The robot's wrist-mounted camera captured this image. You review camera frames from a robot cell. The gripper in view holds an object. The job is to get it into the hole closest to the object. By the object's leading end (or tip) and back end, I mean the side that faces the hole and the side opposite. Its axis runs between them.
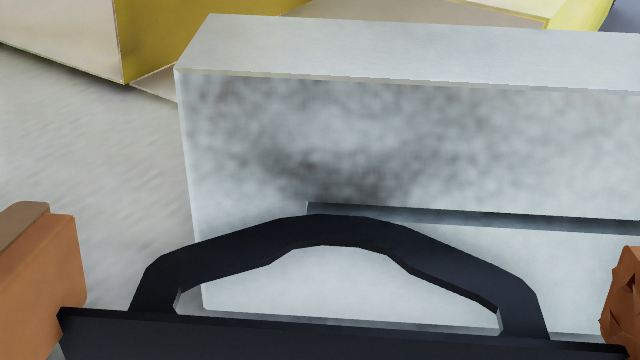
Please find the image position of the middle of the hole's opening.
(479, 219)

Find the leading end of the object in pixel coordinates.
(341, 218)

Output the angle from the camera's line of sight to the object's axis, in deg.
41 deg

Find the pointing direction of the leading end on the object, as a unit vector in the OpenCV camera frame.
[0.07, -0.60, 0.80]

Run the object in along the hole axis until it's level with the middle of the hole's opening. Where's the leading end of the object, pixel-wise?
(341, 212)

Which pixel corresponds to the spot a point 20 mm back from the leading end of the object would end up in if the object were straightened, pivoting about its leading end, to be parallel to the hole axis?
(337, 324)

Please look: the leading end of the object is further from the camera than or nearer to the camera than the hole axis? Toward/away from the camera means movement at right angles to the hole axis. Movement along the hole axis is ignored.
Nearer

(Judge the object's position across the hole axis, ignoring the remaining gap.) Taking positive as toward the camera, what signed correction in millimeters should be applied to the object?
-4 mm

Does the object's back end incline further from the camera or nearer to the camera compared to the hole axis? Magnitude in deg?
Further, 2 deg

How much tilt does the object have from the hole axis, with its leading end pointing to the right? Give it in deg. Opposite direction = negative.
1

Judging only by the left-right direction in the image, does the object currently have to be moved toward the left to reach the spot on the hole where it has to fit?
No

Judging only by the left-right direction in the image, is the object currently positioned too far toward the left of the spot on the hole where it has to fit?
Yes
